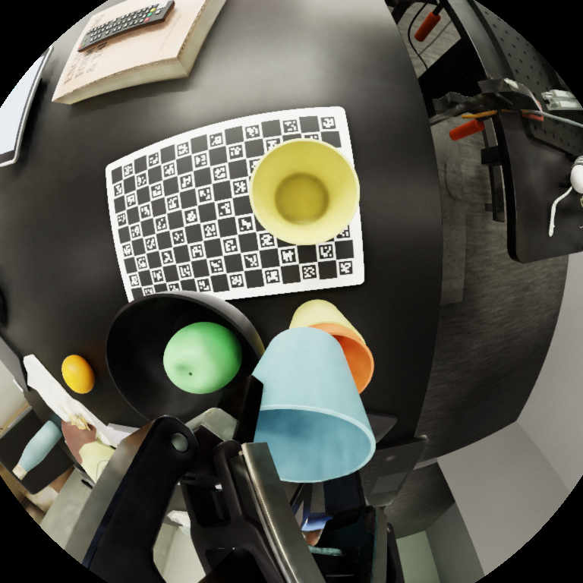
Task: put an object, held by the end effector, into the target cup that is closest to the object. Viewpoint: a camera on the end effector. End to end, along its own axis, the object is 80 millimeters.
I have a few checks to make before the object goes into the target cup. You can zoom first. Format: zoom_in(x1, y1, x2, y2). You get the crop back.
zoom_in(170, 240, 430, 500)
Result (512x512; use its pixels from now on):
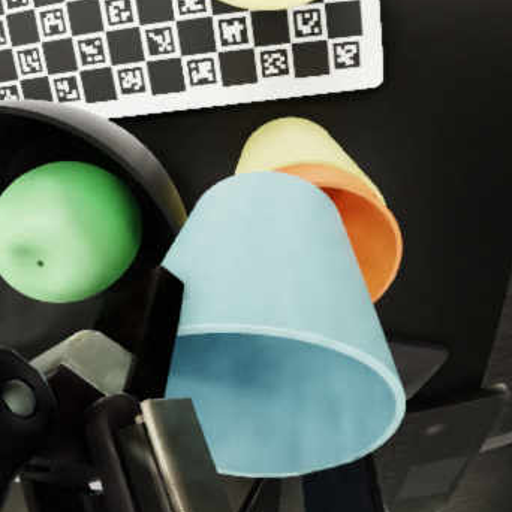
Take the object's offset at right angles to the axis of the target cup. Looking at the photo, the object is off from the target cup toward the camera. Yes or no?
Yes
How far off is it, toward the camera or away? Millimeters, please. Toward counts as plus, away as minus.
+22 mm
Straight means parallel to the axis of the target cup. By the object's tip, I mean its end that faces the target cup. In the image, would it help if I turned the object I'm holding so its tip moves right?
No
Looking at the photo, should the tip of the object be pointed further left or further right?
It should be pointed further left.
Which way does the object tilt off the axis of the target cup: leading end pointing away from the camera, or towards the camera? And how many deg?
towards, 3 deg
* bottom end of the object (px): (266, 234)
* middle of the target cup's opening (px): (310, 264)
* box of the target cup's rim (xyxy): [222, 189, 396, 325]
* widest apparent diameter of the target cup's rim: 177 px
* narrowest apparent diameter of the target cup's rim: 136 px
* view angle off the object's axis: 38 deg
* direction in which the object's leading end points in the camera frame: [0.10, -0.37, 0.93]
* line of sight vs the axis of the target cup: 38 deg
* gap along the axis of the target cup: 5 mm
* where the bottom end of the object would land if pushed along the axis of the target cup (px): (265, 227)
